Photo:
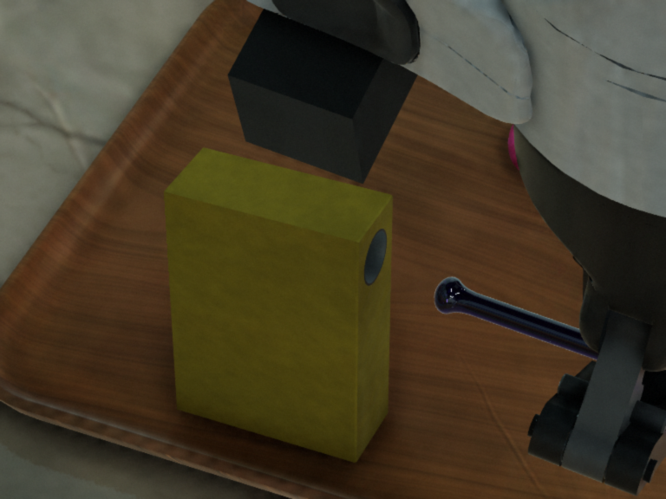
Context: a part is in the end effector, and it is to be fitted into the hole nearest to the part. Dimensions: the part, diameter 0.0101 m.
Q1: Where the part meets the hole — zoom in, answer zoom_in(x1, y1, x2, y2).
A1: zoom_in(360, 180, 610, 430)
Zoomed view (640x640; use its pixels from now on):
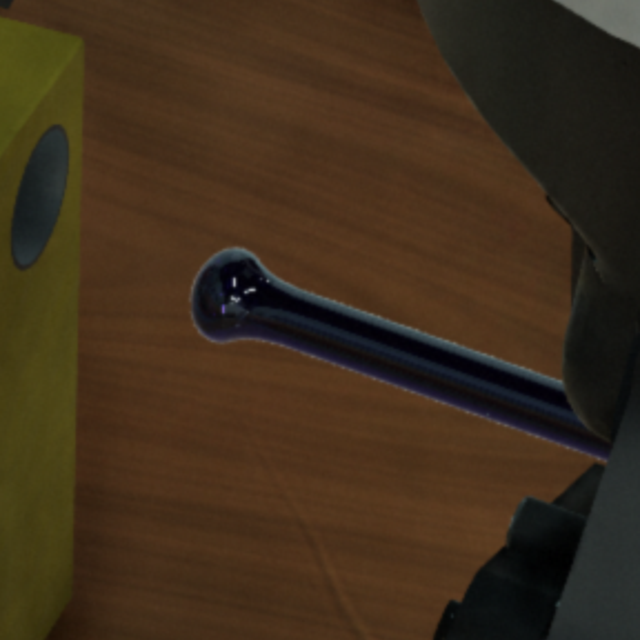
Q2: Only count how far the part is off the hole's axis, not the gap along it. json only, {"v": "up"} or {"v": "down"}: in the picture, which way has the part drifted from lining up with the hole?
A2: {"v": "down"}
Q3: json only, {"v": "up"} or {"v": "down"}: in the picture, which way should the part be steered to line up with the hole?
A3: {"v": "up"}
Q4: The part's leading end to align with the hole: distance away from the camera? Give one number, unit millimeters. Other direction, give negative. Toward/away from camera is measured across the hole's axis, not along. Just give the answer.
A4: +2.3
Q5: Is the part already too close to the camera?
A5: Yes
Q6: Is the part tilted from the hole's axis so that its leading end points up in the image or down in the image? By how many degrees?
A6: up, 4 degrees
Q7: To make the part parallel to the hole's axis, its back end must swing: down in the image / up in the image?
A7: up
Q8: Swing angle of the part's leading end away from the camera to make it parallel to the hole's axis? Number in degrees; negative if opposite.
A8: +1
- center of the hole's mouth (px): (40, 197)
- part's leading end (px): (195, 283)
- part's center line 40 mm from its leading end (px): (555, 410)
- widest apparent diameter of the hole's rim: 140 px
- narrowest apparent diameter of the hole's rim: 43 px
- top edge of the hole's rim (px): (58, 130)
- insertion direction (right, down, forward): [-0.91, -0.24, 0.33]
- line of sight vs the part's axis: 76 degrees
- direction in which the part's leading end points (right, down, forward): [-0.90, -0.32, 0.30]
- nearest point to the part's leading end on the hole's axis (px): (212, 243)
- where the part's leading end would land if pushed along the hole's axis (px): (22, 237)
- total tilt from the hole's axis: 5 degrees
